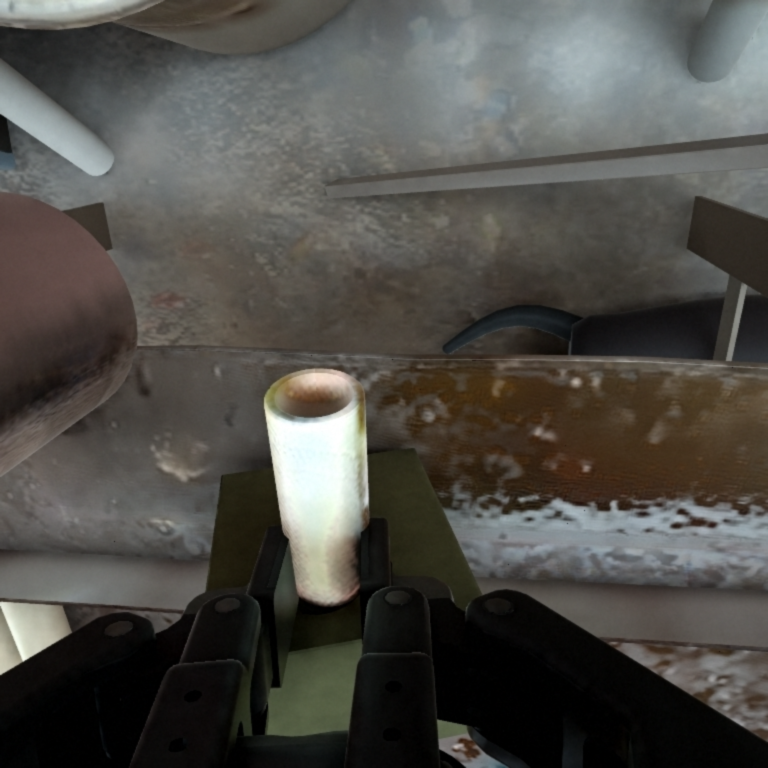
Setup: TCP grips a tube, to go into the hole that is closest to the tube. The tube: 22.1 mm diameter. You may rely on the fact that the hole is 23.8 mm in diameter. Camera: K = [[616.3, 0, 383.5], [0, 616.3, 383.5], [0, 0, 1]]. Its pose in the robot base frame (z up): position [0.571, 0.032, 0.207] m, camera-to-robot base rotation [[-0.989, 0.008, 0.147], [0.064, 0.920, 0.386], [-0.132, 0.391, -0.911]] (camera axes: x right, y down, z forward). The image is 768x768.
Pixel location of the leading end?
(330, 573)

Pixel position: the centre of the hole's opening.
(321, 583)

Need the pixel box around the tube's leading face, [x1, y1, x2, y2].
[290, 542, 370, 607]

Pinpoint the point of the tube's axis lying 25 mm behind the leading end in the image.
(324, 507)

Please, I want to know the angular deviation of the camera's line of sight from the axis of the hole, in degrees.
50

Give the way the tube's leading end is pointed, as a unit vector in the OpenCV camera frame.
[0.01, 0.83, 0.55]

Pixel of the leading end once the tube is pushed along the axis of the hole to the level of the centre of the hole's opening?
(331, 582)

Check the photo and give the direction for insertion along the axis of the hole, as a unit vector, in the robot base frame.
[0.00, 1.00, 0.00]

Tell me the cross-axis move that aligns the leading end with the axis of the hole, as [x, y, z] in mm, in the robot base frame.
[2.8, 0.0, 0.6]

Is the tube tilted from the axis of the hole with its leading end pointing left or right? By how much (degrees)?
1° left

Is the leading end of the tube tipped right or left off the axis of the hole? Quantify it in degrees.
1° left

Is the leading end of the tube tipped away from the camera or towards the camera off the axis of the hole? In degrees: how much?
11° away

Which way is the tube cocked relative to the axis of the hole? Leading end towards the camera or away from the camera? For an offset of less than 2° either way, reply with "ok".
away
